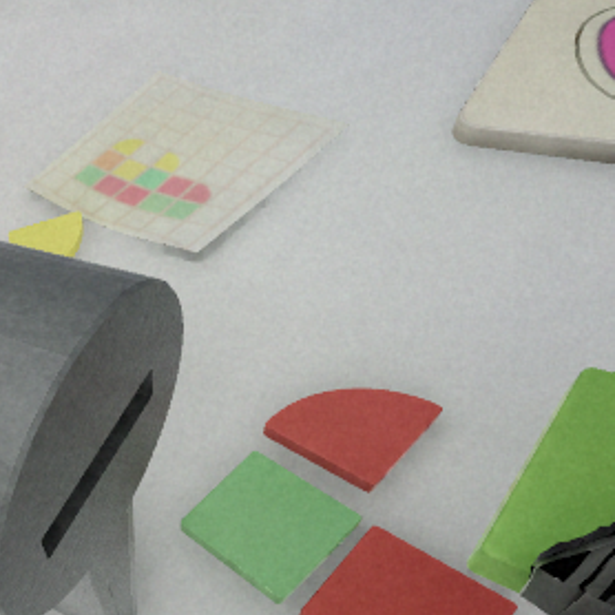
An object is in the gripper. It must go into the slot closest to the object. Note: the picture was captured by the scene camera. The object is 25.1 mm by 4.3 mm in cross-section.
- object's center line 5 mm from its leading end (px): (593, 487)
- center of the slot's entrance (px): (101, 462)
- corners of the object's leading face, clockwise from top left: (586, 363), (479, 549), (461, 569), (565, 390)
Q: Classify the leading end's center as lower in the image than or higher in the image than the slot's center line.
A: higher
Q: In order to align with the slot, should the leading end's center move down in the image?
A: yes
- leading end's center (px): (525, 463)
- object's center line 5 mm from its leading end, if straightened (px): (594, 484)
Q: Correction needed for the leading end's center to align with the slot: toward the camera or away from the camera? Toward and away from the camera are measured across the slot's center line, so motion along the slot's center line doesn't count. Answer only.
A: toward
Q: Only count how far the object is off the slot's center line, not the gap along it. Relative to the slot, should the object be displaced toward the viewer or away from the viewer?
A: Toward the viewer
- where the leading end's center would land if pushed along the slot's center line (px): (166, 353)
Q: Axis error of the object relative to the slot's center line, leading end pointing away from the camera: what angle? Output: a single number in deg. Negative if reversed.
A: 4
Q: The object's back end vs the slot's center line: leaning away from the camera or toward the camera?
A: toward
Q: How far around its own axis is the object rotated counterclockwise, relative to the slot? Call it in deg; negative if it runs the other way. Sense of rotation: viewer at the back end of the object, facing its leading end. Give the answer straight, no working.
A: -3
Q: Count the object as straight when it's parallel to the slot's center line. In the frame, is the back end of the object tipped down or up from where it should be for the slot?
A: down
